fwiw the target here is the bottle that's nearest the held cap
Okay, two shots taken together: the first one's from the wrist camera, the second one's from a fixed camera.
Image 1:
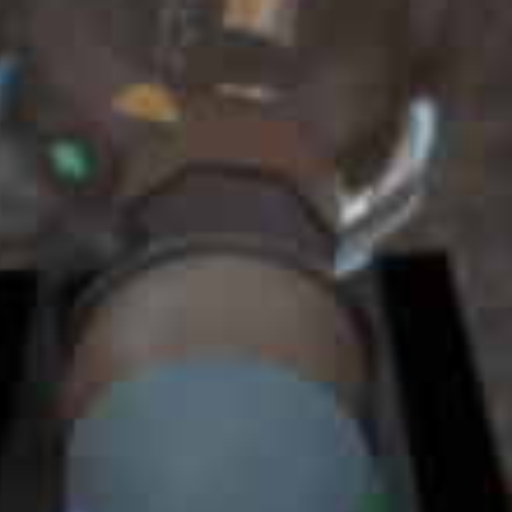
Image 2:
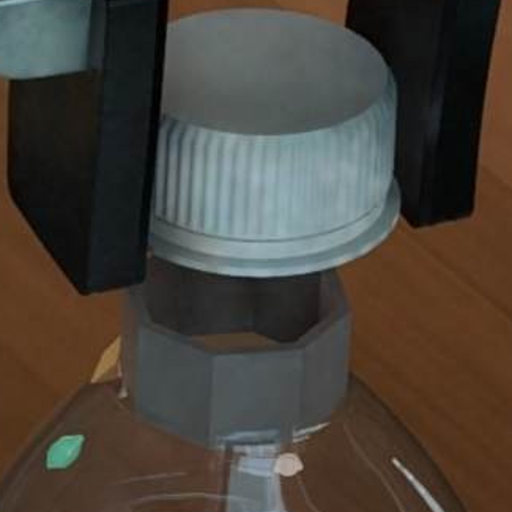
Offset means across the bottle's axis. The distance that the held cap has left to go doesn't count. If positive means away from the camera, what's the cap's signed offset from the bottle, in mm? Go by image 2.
-3.0 mm
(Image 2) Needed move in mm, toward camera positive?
-3.0 mm
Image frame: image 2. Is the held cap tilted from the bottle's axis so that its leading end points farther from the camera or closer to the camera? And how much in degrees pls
closer, 1°
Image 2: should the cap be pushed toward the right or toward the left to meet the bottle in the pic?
toward the left
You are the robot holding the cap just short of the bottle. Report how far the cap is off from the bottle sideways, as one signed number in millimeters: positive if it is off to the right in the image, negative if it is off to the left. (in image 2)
+1.1 mm
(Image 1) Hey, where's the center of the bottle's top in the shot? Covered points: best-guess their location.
(224, 261)
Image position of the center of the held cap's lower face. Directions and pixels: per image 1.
(221, 366)
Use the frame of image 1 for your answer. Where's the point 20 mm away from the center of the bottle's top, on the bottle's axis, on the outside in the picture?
(220, 386)
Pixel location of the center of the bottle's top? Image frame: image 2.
(236, 293)
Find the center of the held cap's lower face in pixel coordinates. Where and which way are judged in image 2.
(252, 202)
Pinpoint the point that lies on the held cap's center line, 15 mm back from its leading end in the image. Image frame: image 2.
(257, 75)
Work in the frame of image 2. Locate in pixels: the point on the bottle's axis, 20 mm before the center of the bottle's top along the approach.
(245, 131)
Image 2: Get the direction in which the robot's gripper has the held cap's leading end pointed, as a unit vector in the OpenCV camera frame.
[-0.03, 0.88, 0.48]
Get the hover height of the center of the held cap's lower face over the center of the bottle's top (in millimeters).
13.3 mm
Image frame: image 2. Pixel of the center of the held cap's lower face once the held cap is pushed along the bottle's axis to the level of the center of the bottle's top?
(247, 309)
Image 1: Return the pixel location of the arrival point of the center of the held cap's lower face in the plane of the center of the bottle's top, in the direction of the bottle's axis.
(224, 286)
